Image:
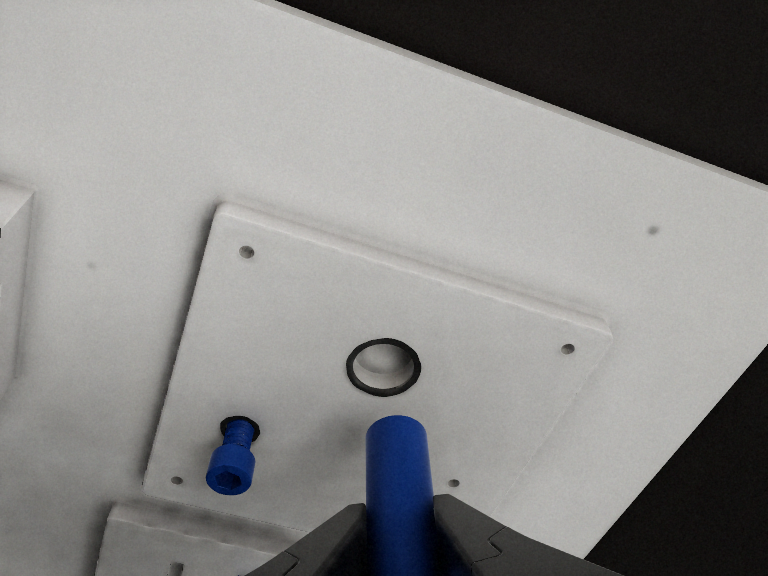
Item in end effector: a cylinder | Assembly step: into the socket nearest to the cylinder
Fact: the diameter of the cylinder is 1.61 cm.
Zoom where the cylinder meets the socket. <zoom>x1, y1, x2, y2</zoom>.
<zoom>190, 266, 500, 576</zoom>
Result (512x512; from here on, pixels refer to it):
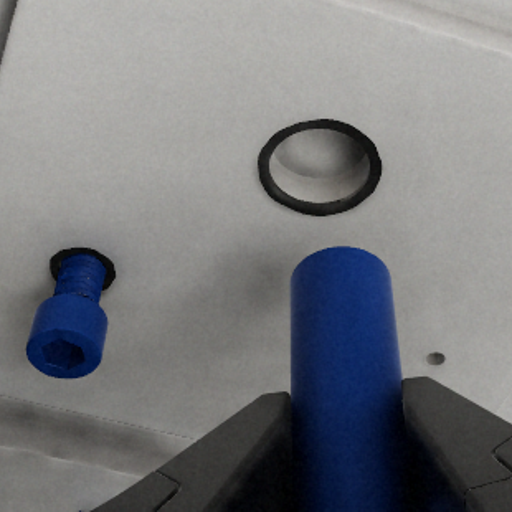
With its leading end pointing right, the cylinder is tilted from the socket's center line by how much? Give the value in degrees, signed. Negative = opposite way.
-1.6
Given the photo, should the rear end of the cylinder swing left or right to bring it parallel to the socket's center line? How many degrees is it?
1.6 degrees left
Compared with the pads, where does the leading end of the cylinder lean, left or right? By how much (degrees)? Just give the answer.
0.4 degrees right
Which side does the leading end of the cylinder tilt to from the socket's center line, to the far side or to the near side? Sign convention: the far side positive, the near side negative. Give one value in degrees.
2.4
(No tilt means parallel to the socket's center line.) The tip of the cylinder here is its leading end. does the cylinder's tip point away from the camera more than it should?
yes
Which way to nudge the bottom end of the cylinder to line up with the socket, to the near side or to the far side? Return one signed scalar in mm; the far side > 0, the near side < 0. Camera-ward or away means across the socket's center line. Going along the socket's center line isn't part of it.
-6.7
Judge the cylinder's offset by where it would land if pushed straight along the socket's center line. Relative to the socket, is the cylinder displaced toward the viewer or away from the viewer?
Away from the viewer
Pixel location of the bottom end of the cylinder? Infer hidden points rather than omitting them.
(340, 282)
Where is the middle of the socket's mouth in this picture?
(319, 168)
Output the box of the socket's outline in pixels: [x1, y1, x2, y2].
[269, 128, 369, 205]
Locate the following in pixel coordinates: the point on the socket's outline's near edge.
(318, 128)
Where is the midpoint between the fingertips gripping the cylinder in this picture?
(359, 405)
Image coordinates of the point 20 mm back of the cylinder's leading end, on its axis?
(346, 380)
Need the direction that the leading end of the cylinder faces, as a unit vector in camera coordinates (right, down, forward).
[-0.03, -0.53, 0.85]
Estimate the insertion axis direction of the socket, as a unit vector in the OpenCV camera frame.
[0.00, -0.56, 0.83]
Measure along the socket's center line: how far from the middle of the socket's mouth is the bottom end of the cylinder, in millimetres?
19.9 mm
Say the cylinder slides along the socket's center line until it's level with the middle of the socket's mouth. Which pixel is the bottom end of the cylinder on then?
(338, 197)
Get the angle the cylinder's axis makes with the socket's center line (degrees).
2.9
